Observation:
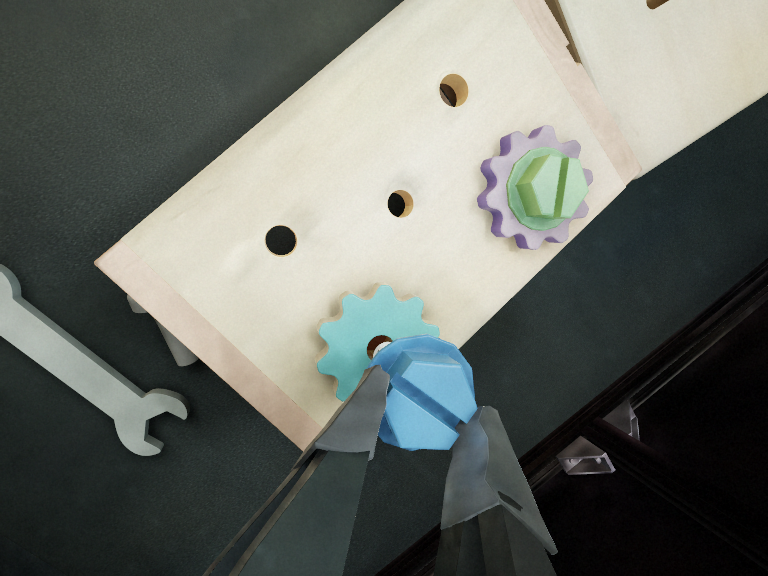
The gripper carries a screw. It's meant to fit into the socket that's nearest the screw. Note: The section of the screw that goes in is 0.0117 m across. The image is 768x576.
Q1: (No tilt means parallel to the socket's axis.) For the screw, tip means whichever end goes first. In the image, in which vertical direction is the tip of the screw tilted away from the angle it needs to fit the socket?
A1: Down
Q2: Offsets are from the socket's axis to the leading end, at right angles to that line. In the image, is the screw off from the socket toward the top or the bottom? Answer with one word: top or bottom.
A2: bottom
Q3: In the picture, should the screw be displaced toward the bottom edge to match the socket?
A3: No
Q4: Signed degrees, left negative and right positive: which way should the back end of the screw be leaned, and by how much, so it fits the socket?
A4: +3°
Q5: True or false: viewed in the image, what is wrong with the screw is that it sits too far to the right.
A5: True
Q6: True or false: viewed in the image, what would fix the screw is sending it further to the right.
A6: False
